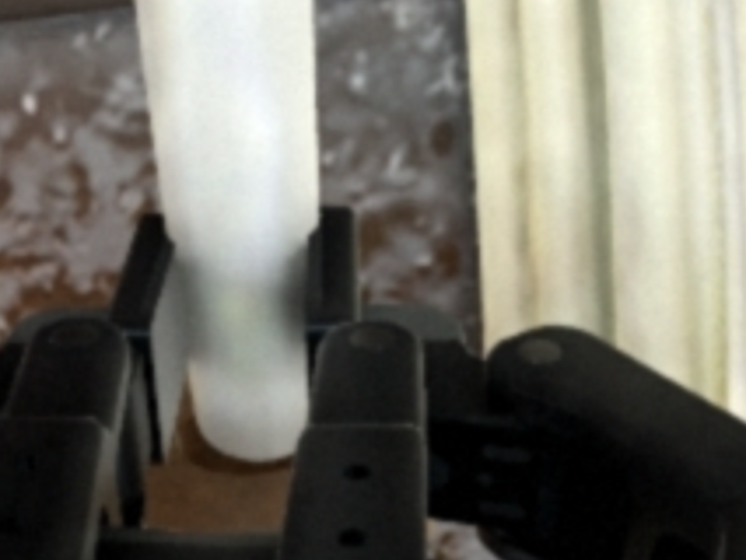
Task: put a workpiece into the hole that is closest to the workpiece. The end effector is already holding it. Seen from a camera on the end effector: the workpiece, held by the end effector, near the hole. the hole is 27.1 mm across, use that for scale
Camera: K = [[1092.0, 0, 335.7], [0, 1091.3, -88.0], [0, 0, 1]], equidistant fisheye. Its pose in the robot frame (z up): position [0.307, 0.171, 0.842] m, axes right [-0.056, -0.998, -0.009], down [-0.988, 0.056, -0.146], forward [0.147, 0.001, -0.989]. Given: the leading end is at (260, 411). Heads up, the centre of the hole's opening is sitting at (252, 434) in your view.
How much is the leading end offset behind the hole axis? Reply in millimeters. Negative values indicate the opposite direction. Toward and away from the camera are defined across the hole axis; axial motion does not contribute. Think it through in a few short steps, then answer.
Leading end at (260, 411), hole at (252, 434)
Gap along the axis ≈ 7.8 mm
Pushed straight in, it lands at (264, 448)
Its miss has a component of 15.4 px toward the viewer
Scale that way ≈ 2.87 px/mm
Offset = 15.4 / 2.87 = 5.4 mm
Final answer: -5.4
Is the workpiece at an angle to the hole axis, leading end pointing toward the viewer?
No
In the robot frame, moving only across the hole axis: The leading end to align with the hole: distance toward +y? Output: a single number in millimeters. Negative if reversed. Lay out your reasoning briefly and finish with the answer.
Move to the right ≈ -1.9 mm, along [0.02, -0.99, -0.11]
Move away from the viewer ≈ 5.4 mm, along [0.21, 0.11, -0.97]
y: -1.9 × -0.99 + 5.4 × 0.11 = 2.5 mm
Final answer: 2.5
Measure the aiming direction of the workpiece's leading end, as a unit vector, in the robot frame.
[-0.83, 0.04, -0.56]
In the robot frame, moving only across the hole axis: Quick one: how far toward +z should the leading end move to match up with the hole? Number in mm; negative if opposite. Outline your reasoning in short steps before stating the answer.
Move to the right ≈ -1.9 mm, along [0.02, -0.99, -0.11]
Move away from the viewer ≈ 5.4 mm, along [0.21, 0.11, -0.97]
z: -1.9 × -0.11 + 5.4 × -0.97 = -5.0 mm
Final answer: -5.0
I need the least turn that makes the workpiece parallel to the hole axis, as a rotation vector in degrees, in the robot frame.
[0, 22, 2]
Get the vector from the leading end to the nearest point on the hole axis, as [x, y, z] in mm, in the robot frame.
[1.1, 2.5, -5.0]
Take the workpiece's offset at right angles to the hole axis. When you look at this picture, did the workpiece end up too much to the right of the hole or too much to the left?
right
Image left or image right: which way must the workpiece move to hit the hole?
Image left
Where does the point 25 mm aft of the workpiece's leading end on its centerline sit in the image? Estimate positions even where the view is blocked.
(251, 313)
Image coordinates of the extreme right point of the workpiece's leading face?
(325, 405)
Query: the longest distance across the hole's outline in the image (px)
152
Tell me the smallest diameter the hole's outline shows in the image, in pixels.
76
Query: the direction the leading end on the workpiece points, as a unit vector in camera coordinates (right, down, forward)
[0.02, 0.90, 0.43]
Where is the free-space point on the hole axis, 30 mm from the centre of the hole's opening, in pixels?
(237, 284)
